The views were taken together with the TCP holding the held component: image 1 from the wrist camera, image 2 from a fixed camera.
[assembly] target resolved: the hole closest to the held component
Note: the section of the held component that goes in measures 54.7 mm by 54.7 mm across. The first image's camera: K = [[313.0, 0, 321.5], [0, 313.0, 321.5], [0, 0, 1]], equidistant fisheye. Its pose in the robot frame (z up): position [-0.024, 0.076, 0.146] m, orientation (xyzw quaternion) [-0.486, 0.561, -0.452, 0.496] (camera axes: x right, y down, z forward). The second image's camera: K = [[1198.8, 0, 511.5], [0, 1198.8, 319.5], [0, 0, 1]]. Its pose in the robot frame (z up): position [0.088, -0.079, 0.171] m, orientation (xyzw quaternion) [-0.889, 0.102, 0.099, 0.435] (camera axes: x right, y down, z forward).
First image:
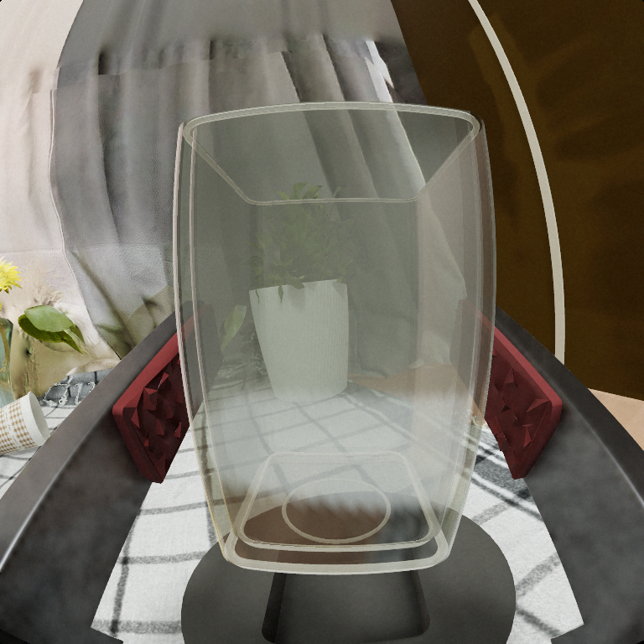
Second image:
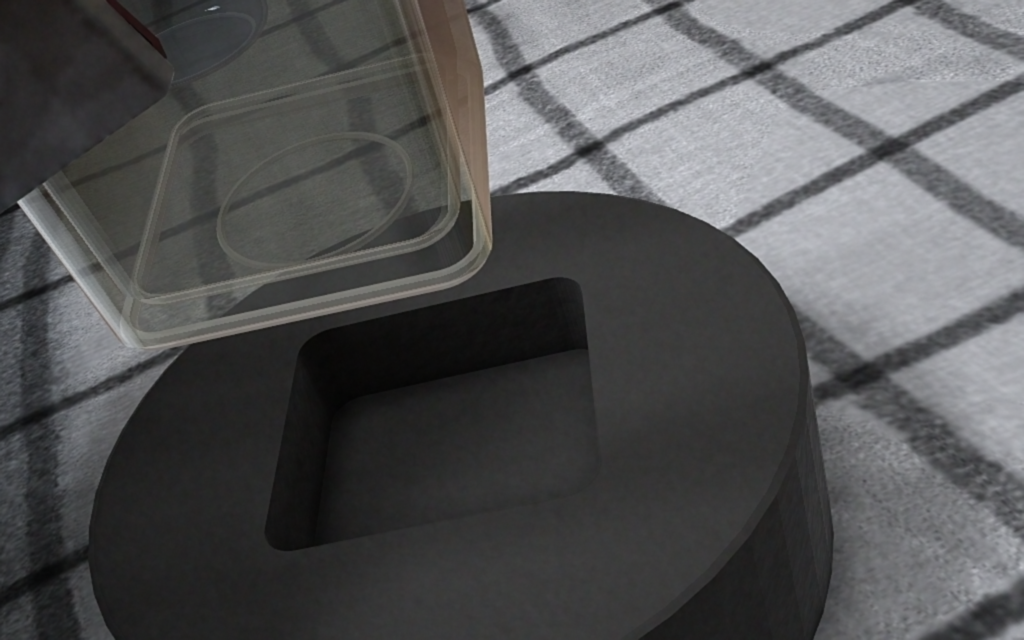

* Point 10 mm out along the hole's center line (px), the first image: (342, 569)
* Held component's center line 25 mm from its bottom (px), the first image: (336, 433)
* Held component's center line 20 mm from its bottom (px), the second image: (266, 90)
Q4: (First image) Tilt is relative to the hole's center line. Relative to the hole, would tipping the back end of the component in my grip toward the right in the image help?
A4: No
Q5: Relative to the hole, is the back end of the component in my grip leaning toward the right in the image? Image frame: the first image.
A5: Yes
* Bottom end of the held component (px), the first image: (336, 508)
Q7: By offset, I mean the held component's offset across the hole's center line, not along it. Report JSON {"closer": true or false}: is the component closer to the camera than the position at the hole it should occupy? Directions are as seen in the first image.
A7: {"closer": true}
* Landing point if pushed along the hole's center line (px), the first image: (347, 591)
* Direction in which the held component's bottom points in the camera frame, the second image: [0.24, 0.69, 0.68]
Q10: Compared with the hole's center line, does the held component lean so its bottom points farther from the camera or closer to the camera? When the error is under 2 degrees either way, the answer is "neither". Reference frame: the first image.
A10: neither
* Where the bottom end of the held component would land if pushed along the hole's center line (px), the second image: (410, 411)
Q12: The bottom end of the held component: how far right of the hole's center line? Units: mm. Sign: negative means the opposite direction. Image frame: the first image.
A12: +0.8
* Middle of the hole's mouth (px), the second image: (433, 402)
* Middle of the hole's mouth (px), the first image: (344, 583)
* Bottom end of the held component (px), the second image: (316, 200)
